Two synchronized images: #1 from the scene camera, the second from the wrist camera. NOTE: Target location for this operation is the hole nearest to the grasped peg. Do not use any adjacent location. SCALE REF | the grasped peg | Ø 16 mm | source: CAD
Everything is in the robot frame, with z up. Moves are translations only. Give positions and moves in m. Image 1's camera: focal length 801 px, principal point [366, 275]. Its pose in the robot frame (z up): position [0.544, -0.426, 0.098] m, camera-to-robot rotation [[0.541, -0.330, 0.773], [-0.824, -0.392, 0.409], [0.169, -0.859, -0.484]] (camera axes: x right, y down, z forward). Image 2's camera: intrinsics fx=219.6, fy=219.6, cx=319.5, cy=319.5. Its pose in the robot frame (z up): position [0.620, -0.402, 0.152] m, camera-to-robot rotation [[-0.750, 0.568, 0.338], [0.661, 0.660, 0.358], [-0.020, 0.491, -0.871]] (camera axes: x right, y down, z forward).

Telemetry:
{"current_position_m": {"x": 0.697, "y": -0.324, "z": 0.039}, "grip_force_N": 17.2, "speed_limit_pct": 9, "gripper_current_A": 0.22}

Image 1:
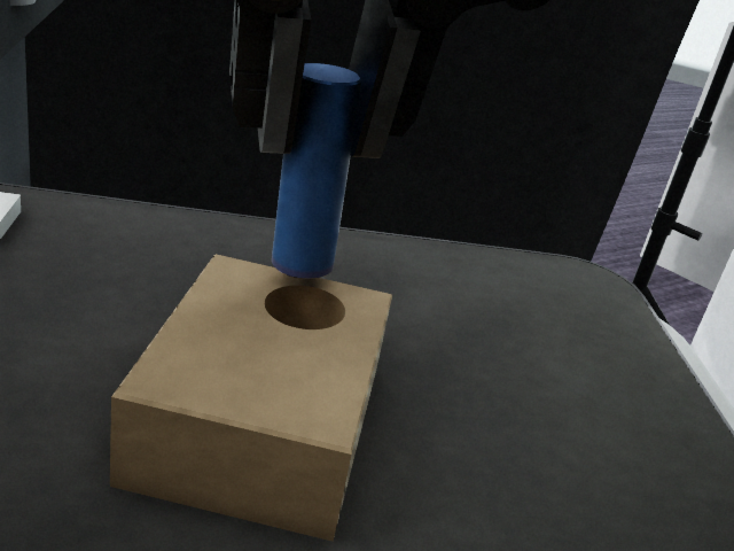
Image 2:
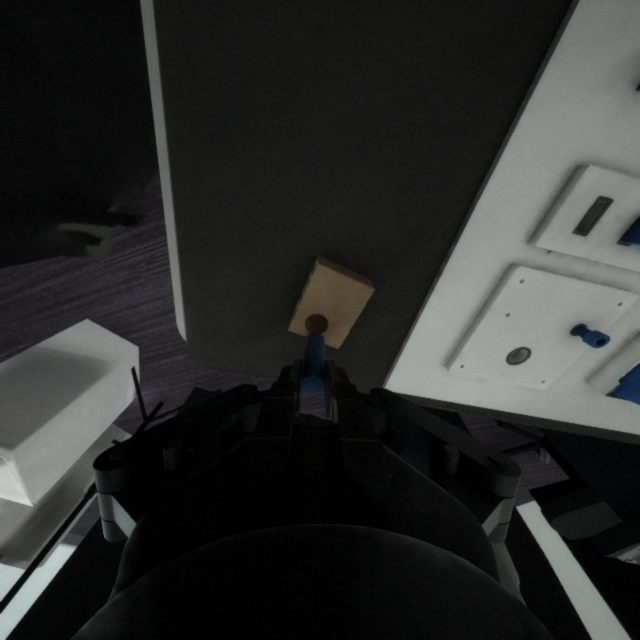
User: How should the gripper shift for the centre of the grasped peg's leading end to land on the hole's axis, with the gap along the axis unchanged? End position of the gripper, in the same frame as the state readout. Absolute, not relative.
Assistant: {"x": 0.688, "y": -0.332, "z": 0.039}

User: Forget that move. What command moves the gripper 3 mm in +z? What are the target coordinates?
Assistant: {"x": 0.697, "y": -0.324, "z": 0.042}

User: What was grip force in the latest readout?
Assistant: 17.2 N
